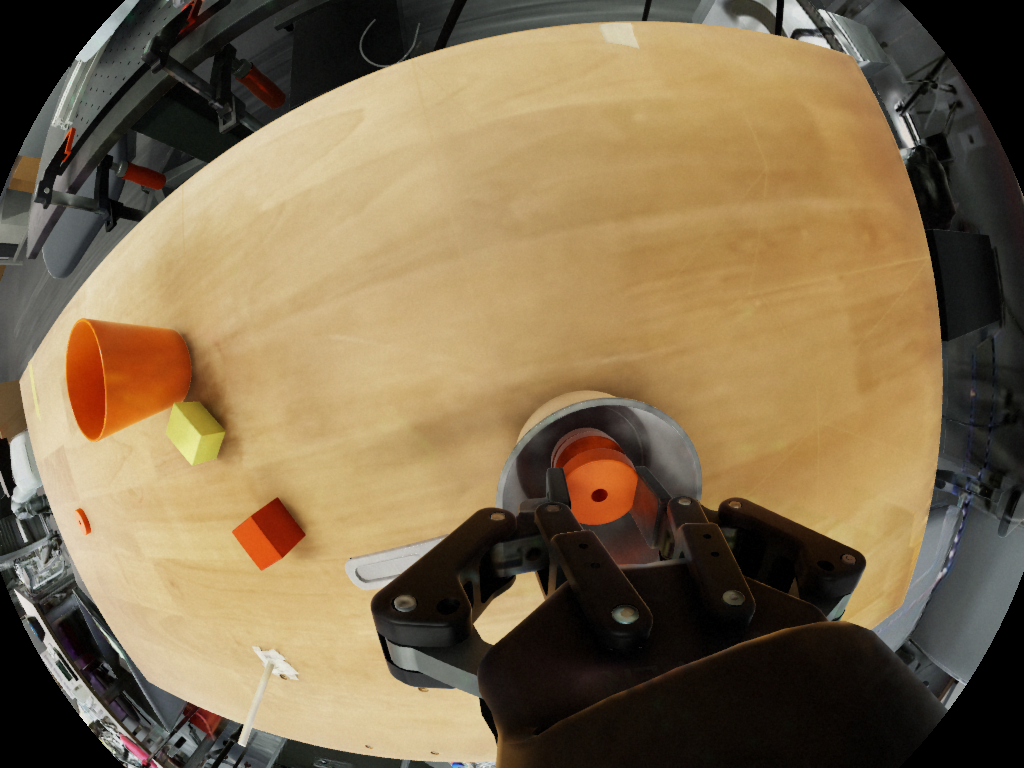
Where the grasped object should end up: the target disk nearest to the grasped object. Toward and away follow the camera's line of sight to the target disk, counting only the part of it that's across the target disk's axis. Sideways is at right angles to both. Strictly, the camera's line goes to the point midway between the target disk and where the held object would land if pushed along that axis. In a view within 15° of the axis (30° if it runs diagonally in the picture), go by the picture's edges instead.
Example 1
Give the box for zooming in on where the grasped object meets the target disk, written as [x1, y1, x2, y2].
[500, 400, 650, 550]
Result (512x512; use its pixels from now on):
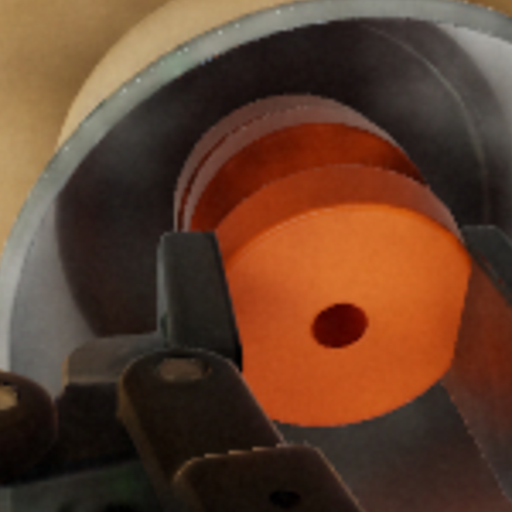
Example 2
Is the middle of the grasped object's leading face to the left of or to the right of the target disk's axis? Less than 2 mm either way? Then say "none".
none
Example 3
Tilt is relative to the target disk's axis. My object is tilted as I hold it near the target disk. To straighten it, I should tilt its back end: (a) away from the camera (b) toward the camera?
b
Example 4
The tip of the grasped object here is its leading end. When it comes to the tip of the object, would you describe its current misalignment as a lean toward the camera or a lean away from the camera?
Toward
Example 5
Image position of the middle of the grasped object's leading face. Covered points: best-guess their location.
(329, 278)
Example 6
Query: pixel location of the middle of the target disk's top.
(315, 246)
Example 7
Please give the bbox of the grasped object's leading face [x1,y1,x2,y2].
[193, 162, 462, 382]
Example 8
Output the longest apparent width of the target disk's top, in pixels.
257
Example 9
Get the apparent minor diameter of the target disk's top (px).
231
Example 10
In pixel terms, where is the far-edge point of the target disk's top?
(362, 348)
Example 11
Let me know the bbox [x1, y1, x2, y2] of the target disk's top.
[189, 124, 437, 360]
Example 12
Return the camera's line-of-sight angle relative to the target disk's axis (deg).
23
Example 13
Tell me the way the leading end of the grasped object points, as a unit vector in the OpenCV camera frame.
[0.03, -0.36, 0.93]
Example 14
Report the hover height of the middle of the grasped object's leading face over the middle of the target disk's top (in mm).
12
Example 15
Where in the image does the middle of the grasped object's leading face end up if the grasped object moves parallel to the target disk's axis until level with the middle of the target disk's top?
(314, 246)
